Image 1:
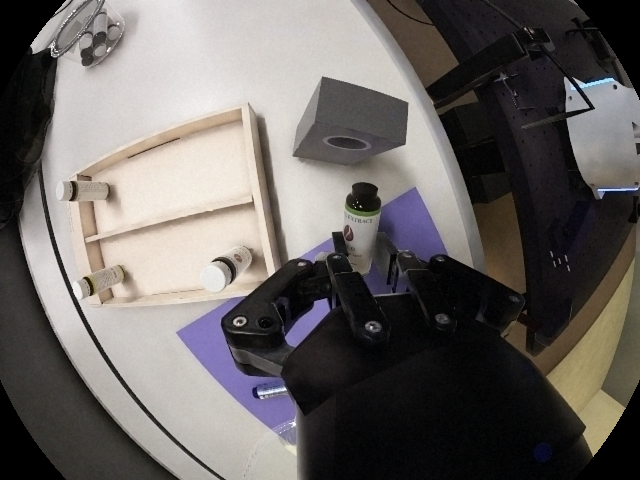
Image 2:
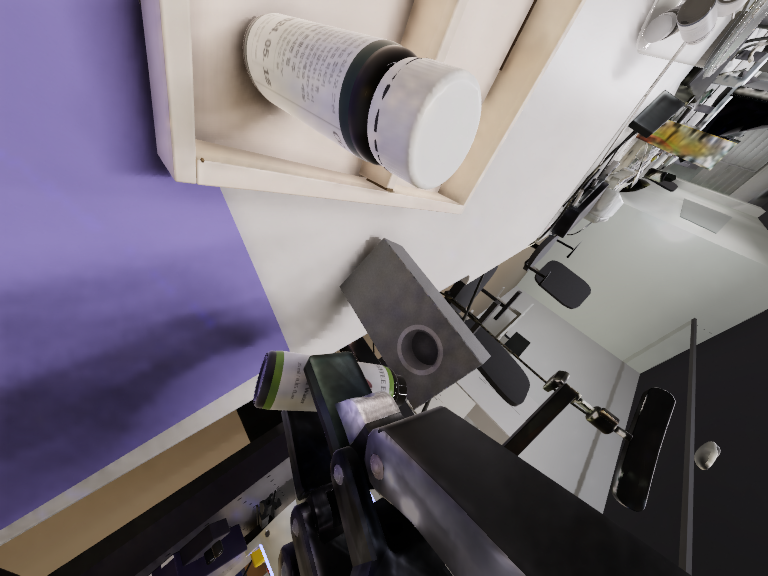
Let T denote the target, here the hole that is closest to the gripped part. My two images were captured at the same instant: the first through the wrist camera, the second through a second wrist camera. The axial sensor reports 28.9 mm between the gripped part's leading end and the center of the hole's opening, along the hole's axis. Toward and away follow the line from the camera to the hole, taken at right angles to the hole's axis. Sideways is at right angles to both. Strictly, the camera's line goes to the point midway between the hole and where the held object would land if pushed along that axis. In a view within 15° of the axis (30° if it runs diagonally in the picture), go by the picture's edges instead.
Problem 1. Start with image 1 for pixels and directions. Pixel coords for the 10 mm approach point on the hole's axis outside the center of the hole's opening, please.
(345, 157)

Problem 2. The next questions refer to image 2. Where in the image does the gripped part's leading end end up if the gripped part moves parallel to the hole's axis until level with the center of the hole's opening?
(419, 377)

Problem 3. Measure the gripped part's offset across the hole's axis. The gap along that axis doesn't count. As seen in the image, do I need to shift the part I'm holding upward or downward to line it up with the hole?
upward

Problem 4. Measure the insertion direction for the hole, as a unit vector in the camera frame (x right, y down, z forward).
[0.53, 0.07, 0.84]

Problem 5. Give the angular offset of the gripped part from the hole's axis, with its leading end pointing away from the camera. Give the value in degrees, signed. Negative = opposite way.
-19.5

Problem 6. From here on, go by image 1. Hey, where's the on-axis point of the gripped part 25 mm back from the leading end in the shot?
(361, 221)

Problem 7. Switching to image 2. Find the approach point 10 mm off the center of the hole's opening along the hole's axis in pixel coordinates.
(412, 351)

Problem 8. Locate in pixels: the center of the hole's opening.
(418, 349)

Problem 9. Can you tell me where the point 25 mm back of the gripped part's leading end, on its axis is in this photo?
(357, 386)

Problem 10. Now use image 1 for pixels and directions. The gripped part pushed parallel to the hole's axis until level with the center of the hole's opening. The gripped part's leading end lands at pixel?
(370, 142)

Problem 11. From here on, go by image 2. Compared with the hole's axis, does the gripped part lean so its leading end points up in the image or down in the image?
down

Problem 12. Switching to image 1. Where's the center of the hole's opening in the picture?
(346, 143)

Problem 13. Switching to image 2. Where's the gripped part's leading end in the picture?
(398, 390)

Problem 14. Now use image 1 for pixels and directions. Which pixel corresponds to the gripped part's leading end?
(365, 187)

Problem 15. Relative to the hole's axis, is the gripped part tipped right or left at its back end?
right
